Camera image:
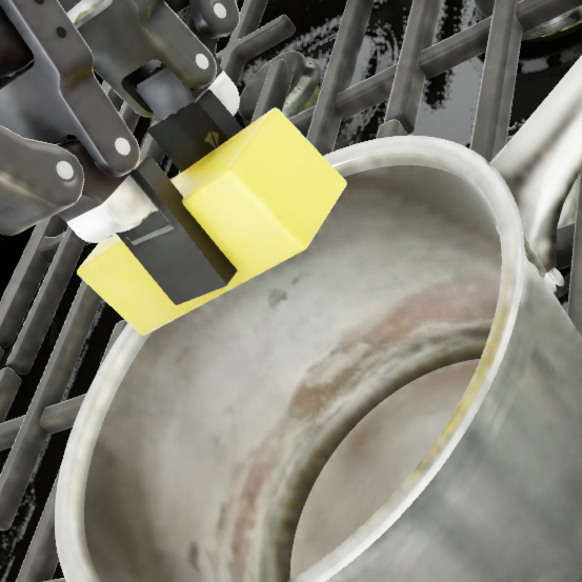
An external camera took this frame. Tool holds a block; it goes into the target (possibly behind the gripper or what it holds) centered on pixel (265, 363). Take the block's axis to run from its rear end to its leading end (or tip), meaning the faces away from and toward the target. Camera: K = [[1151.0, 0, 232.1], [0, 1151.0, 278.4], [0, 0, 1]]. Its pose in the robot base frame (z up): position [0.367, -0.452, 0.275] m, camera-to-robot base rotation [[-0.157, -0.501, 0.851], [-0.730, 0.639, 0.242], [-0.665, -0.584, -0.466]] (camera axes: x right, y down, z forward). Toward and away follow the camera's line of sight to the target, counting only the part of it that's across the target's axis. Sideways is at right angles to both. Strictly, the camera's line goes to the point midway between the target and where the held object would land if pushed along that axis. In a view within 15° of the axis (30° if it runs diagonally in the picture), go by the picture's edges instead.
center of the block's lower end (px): [239, 265]
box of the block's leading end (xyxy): [142, 182, 350, 338]
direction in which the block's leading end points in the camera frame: [0.69, 0.69, 0.24]
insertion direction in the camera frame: [0.67, 0.58, 0.47]
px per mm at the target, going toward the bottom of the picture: 3.8
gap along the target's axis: 13.1 mm
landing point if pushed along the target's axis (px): [270, 293]
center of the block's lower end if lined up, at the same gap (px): [232, 335]
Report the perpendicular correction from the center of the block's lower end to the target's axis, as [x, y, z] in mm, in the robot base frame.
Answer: [-26.1, 8.1, 0.0]
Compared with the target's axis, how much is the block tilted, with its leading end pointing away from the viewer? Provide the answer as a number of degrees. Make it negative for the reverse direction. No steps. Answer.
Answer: -14
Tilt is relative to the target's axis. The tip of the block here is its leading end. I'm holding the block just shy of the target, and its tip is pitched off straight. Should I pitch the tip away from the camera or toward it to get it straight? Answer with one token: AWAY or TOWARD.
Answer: AWAY
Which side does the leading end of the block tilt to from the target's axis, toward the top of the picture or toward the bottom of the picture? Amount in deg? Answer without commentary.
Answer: down, 4°
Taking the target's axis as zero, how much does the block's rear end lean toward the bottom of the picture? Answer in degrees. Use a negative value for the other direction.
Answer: -4
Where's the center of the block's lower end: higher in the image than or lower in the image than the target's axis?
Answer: higher
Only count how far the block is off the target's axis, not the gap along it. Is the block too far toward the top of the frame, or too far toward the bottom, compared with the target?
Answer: Too far toward the top
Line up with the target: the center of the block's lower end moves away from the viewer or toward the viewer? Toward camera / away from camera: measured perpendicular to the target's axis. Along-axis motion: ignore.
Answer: toward
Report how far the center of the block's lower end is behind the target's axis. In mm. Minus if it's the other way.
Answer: +22.6
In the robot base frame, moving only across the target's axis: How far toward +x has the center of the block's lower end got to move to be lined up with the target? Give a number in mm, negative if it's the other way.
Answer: -26.1
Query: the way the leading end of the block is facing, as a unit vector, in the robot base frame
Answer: [-0.25, 0.00, -0.97]
